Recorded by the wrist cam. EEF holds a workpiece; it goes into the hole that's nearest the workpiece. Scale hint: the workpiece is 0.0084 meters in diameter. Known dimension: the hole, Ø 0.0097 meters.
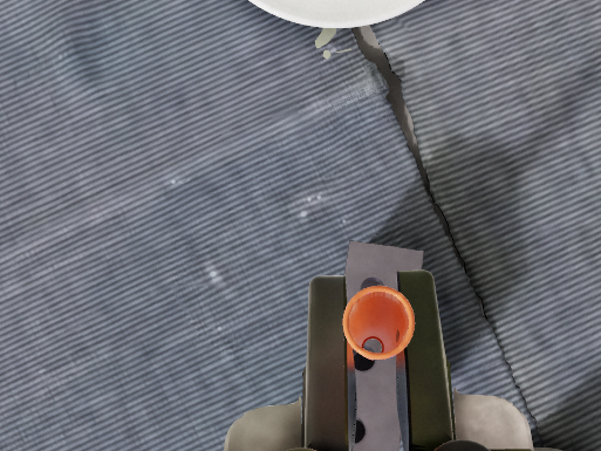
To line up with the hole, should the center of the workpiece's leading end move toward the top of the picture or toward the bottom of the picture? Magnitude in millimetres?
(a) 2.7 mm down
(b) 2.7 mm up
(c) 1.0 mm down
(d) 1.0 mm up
a
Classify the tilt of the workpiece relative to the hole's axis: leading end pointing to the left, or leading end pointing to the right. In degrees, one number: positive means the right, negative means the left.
0
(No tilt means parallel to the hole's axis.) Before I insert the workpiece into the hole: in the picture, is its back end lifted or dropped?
Dropped
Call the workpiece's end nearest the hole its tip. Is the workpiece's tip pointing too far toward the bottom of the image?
No
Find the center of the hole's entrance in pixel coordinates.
[362, 357]
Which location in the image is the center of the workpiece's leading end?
[372, 348]
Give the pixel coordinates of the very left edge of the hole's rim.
[349, 357]
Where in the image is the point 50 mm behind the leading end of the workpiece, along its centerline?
[373, 346]
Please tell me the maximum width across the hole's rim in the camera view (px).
27 px
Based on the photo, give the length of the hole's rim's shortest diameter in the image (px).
26 px
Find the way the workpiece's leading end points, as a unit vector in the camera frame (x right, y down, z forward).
[-0.01, 0.26, 0.96]
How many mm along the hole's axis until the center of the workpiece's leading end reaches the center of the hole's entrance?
Unclear when looking along the axis: probably 1 to 36 mm. A side view would help.
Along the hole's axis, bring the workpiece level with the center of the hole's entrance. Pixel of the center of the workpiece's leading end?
[372, 350]
